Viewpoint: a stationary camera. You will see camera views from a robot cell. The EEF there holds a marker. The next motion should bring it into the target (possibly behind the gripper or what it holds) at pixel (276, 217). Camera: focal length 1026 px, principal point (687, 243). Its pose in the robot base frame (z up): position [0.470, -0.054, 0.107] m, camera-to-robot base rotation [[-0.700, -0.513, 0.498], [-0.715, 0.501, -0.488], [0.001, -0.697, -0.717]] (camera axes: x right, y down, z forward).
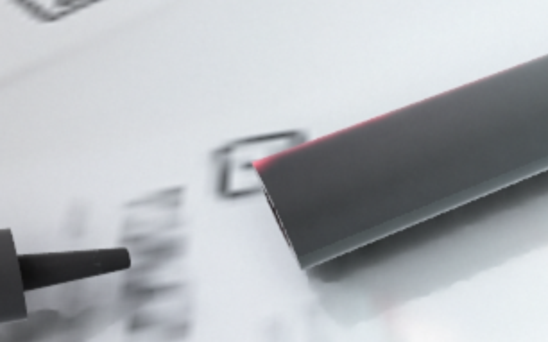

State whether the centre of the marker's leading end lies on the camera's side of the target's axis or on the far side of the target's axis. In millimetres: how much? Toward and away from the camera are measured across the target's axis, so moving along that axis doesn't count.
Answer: Can't tell exactly from this view: somewhere between 6 mm to the camera's side and 19 mm to the far side. A closer look or another angle would help.
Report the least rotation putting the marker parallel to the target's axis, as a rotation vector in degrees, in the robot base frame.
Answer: [-18, 4, 0]
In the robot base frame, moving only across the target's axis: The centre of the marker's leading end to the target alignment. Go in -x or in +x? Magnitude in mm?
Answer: 8 mm -x
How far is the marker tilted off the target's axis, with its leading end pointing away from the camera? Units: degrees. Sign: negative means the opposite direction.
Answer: 12
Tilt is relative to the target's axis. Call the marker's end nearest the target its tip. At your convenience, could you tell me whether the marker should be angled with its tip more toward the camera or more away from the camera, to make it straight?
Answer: Toward
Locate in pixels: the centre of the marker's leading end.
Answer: (129, 257)
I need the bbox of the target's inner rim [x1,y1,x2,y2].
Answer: [261, 184, 291, 248]
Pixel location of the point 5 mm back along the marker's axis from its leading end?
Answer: (85, 264)
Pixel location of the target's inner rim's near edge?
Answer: (278, 216)
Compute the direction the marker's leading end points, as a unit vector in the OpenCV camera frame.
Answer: [0.80, -0.15, 0.58]
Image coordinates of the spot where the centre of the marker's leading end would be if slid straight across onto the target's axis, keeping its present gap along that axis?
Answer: (129, 274)
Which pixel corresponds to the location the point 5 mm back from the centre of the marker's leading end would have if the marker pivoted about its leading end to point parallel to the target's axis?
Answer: (89, 273)
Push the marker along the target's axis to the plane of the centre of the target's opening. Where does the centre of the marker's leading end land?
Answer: (268, 204)
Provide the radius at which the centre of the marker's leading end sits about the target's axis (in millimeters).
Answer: 10
